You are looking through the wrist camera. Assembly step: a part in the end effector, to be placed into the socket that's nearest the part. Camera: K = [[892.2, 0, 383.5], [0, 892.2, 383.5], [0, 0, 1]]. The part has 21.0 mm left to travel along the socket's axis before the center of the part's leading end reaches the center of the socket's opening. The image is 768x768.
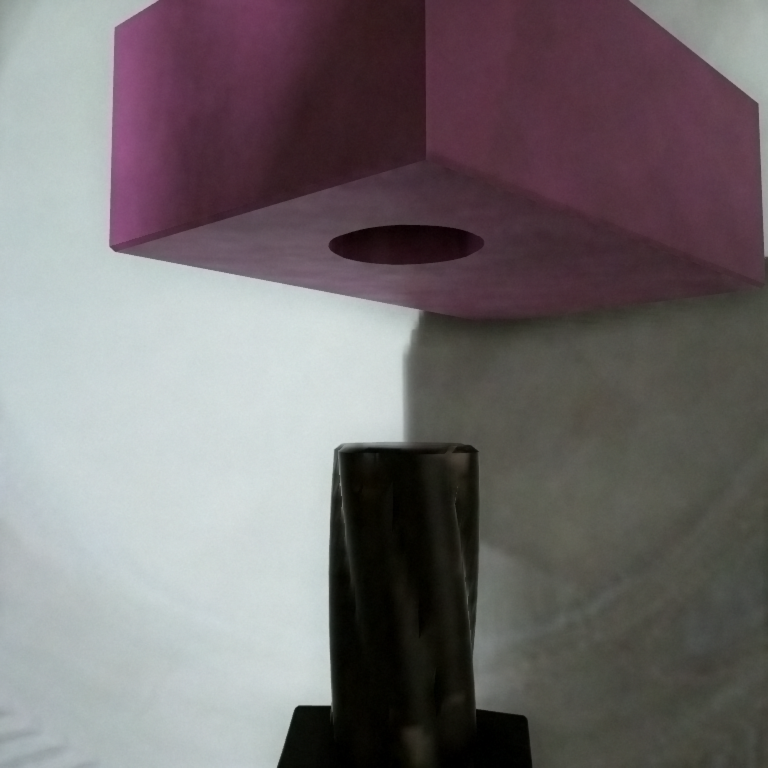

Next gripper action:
Tilt the part's back end 3 deg toward the camera, pivoting on its leading end. Move the part 2.2 mm away from the camera. Then push it straight in.
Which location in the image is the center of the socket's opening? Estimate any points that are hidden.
(405, 246)
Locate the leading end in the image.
(404, 444)
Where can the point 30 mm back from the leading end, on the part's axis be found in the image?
(404, 742)
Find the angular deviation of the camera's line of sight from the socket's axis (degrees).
76 deg
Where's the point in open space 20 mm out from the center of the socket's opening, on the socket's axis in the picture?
(406, 435)
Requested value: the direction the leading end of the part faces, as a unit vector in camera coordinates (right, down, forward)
[0.00, -1.00, 0.03]
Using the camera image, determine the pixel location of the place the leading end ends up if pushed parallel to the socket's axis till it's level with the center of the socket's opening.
(404, 241)
